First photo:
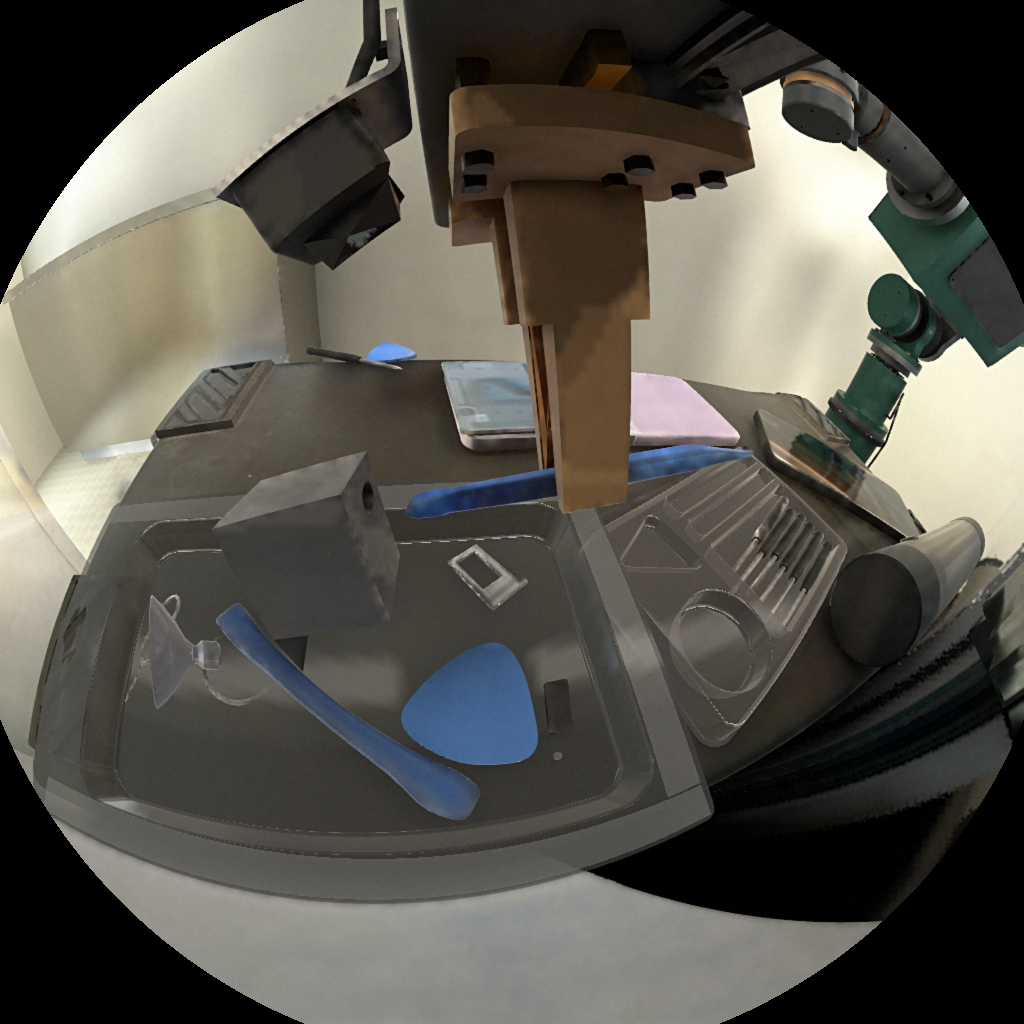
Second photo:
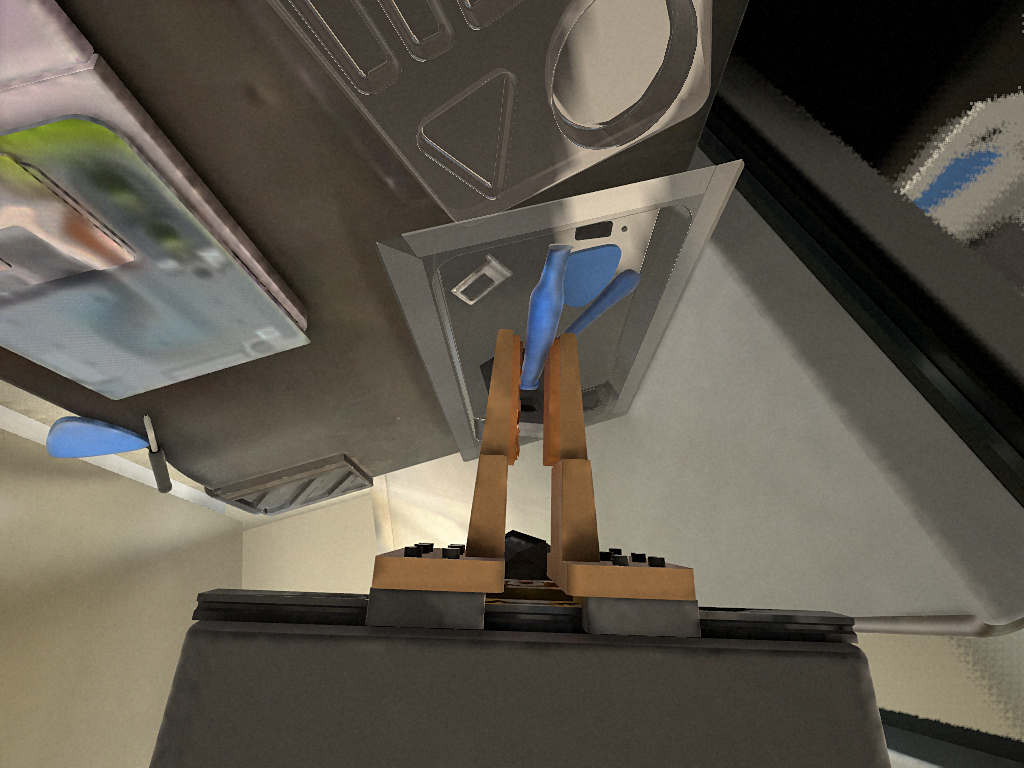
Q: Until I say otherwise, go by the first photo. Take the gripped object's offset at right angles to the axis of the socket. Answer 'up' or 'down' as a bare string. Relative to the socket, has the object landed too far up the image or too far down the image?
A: down
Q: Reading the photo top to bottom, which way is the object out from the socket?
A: Toward the bottom
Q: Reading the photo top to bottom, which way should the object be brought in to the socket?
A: Toward the top
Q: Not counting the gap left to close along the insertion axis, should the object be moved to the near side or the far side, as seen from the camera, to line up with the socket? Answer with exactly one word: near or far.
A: near
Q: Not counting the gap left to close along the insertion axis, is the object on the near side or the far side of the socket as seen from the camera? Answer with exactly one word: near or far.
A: far
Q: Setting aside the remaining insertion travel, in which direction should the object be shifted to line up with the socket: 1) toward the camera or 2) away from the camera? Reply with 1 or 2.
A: 1
